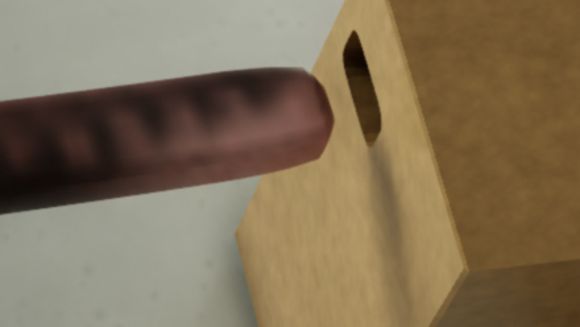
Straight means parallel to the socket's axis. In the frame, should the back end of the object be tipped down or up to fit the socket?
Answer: up
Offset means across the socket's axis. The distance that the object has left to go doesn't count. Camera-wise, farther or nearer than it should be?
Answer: Nearer
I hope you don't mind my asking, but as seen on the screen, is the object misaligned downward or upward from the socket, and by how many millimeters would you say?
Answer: Downward, 2.9 mm
